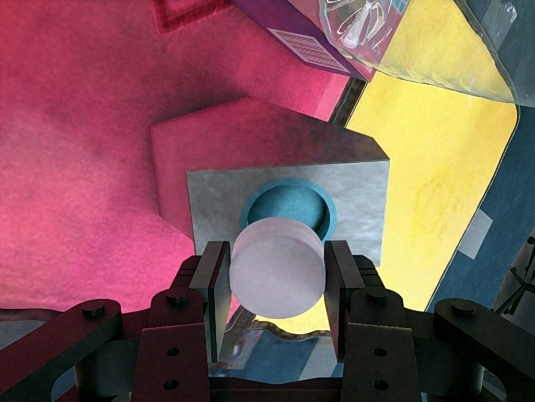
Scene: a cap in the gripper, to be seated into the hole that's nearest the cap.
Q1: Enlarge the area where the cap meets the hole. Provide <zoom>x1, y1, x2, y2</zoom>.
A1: <zoom>200, 150, 390, 340</zoom>
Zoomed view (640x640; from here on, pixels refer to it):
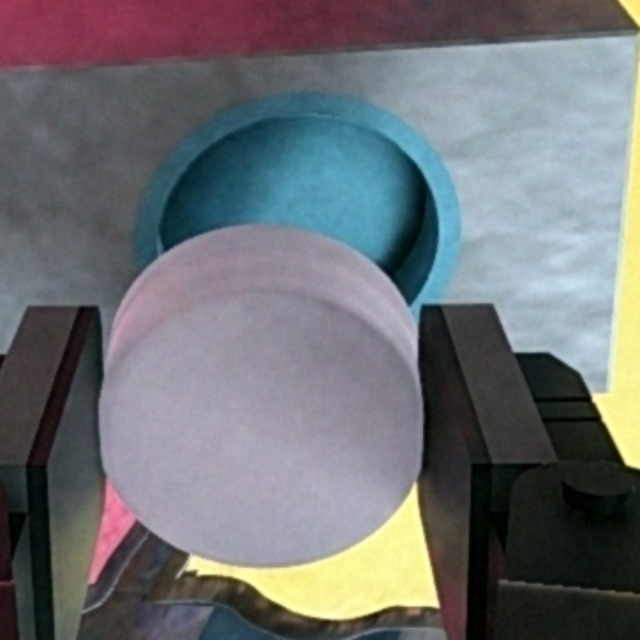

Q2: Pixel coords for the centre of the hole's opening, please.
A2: [299, 241]

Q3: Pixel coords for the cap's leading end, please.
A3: [264, 359]

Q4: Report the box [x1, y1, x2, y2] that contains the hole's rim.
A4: [158, 114, 439, 359]

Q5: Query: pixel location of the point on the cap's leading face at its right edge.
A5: [419, 340]

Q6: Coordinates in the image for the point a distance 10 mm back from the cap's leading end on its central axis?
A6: [261, 414]

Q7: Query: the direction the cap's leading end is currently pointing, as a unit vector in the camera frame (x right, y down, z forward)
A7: [0.05, -0.45, 0.89]

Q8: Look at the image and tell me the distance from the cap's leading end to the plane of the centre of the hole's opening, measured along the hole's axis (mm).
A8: 26.6 mm

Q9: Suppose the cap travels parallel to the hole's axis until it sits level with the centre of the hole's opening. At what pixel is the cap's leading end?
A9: [245, 236]

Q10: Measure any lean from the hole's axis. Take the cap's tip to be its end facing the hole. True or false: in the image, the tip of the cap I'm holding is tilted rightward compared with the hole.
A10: True

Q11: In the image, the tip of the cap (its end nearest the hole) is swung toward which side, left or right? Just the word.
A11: right

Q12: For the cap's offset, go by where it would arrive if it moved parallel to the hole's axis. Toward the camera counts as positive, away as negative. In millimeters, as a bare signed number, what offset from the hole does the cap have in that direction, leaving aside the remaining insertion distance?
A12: 2.0

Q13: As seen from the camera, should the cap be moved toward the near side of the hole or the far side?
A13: far

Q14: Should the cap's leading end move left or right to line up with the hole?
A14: Right

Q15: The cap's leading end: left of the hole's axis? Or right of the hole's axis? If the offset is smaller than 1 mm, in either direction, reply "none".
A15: Left
